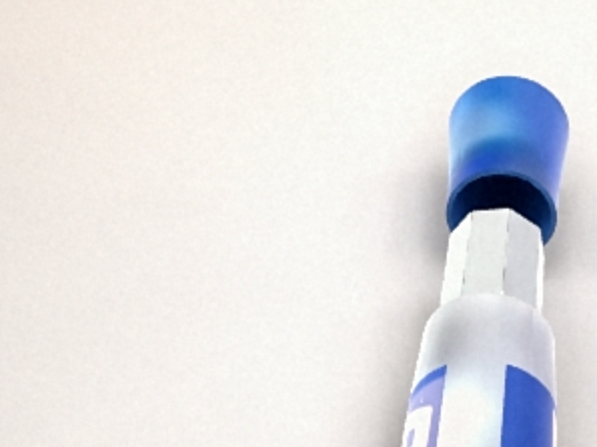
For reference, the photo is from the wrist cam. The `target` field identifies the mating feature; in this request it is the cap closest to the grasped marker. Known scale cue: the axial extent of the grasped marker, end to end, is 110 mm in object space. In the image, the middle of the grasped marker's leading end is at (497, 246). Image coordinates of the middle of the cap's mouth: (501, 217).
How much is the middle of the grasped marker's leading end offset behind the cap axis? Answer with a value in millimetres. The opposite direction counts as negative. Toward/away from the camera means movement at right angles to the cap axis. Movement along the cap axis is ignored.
-1.6
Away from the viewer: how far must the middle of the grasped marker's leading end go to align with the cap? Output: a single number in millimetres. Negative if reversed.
1.6
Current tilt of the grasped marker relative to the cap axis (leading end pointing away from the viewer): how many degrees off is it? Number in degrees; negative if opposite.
-1
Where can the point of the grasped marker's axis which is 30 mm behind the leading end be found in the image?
(482, 408)
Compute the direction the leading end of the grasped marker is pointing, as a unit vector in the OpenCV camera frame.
[0.03, -0.70, 0.71]
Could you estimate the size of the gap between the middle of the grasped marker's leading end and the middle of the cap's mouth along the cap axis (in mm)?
8.9 mm
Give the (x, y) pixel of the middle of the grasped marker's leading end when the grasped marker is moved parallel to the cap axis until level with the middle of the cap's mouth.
(500, 207)
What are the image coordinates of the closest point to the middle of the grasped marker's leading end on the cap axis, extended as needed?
(497, 255)
